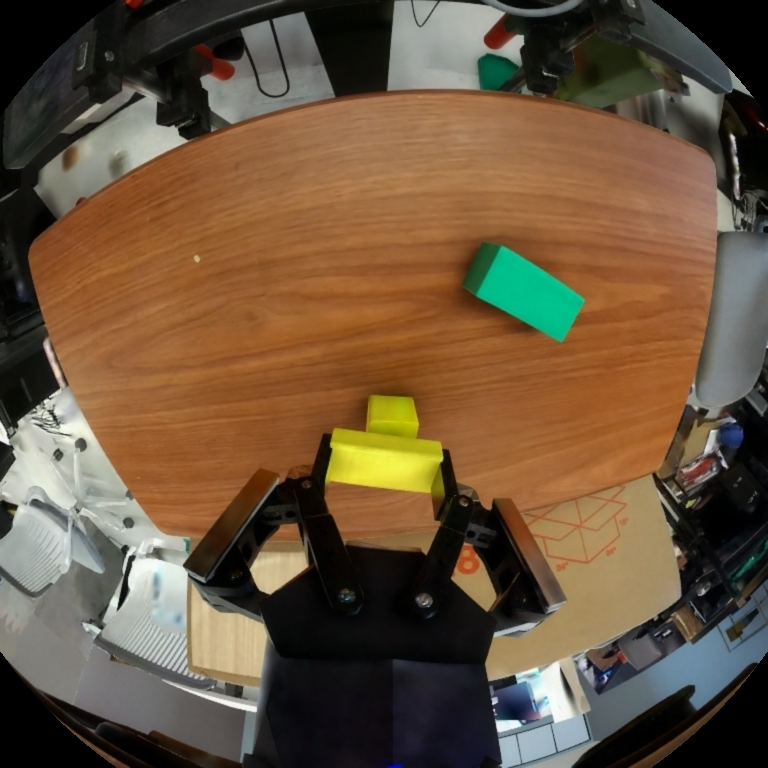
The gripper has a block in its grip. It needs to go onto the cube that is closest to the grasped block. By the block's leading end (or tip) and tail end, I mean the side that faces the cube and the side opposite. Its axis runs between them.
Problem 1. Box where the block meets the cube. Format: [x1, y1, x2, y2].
[320, 390, 470, 540]
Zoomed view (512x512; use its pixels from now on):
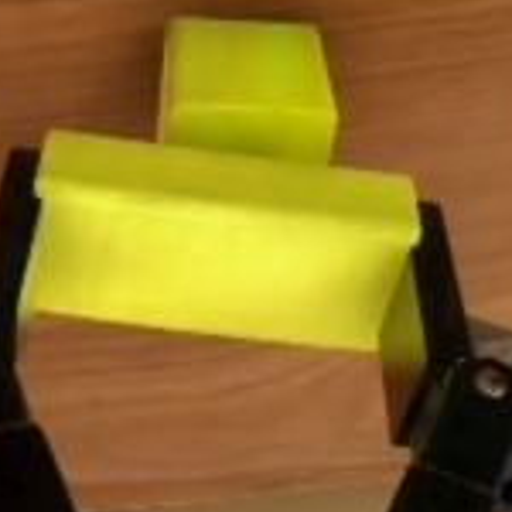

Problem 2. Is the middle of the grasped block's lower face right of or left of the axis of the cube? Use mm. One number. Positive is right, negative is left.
-4.9

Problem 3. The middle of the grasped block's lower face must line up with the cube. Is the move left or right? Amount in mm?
Right, 4.9 mm

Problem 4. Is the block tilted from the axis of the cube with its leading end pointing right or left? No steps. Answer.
Right

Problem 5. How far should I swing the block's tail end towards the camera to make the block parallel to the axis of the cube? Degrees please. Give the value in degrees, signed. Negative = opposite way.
1

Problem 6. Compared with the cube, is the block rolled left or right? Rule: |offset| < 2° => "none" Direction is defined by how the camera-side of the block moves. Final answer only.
Right

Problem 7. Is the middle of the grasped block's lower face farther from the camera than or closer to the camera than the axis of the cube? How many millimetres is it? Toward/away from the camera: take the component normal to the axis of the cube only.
Farther, 2.3 mm

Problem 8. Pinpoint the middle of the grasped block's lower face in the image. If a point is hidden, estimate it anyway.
(219, 216)

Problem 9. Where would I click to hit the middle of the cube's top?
(245, 177)

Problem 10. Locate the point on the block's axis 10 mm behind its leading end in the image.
(217, 256)

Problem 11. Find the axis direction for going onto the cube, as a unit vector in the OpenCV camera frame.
[-0.03, -0.47, 0.88]

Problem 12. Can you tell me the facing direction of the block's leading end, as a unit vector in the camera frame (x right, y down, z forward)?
[0.03, -0.48, 0.88]

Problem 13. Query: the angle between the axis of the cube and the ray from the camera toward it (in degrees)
38°

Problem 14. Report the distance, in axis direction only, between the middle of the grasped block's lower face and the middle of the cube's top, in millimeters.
7.2 mm

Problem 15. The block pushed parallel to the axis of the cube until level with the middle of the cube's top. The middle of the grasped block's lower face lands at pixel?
(217, 189)
